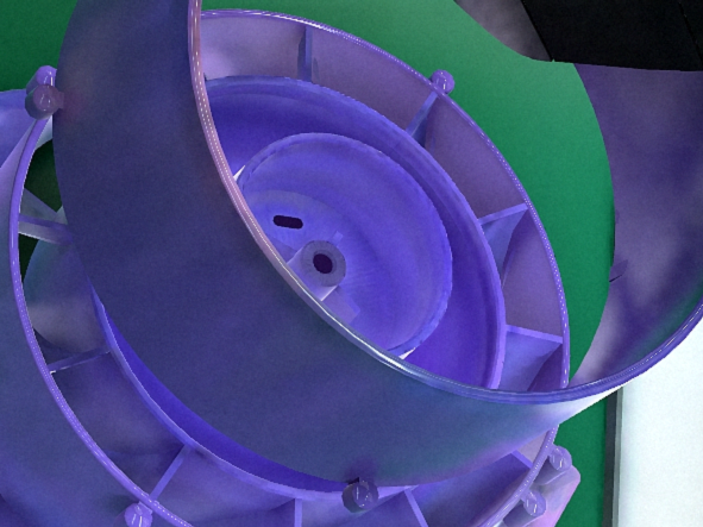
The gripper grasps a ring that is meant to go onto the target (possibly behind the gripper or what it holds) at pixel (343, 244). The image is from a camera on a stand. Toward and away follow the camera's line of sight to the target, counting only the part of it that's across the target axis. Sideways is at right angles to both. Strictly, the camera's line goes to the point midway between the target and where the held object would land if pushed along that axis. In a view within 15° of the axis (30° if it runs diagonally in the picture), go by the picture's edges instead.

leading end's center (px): (354, 167)
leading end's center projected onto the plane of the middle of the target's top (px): (323, 198)
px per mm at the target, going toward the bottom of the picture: 5.0
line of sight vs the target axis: 37°
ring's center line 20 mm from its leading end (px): (405, 134)
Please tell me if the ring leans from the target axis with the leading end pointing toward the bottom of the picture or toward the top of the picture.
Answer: up
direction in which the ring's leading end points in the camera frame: [-0.49, 0.27, 0.83]
